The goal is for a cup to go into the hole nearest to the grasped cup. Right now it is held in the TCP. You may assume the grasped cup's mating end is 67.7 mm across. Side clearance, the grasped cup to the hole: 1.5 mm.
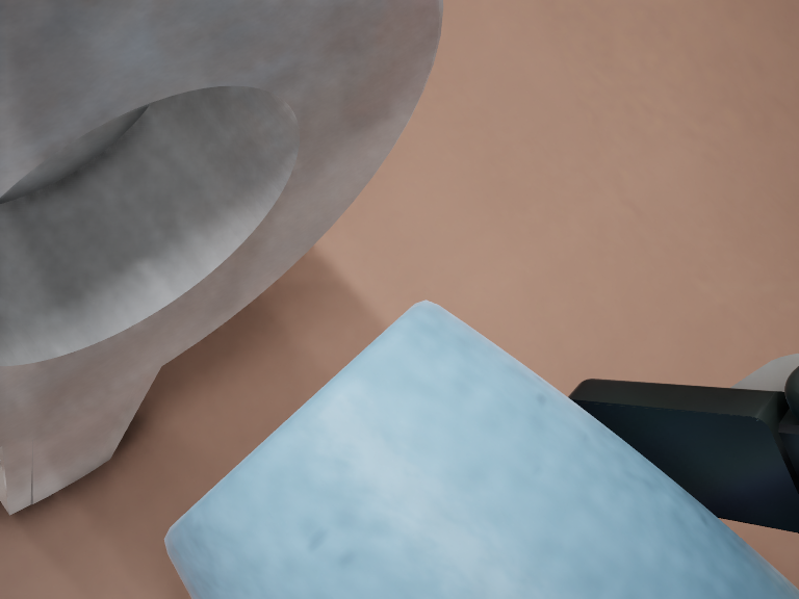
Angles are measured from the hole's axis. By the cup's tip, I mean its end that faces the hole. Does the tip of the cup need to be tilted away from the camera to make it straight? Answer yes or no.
yes

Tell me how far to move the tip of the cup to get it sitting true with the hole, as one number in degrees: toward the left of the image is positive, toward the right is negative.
-5.0°

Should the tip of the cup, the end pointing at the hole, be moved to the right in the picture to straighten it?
Yes

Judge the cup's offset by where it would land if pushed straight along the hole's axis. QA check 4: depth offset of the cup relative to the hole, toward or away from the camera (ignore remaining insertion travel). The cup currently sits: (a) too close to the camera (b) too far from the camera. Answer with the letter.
a

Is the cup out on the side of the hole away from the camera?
No
